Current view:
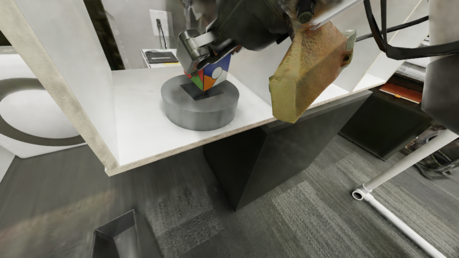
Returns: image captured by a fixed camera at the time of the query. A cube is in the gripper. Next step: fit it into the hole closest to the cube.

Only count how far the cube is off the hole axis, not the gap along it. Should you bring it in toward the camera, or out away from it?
In toward the camera
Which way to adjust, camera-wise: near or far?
Near.
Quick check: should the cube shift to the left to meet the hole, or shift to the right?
It should shift to the left.
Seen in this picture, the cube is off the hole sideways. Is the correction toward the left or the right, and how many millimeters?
Toward the left, 6.2 mm
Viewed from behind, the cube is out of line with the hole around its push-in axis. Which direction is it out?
Counterclockwise
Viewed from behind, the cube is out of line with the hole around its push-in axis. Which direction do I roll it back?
Clockwise
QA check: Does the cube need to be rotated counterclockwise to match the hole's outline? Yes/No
No
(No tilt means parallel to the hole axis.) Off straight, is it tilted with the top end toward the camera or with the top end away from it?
Top toward
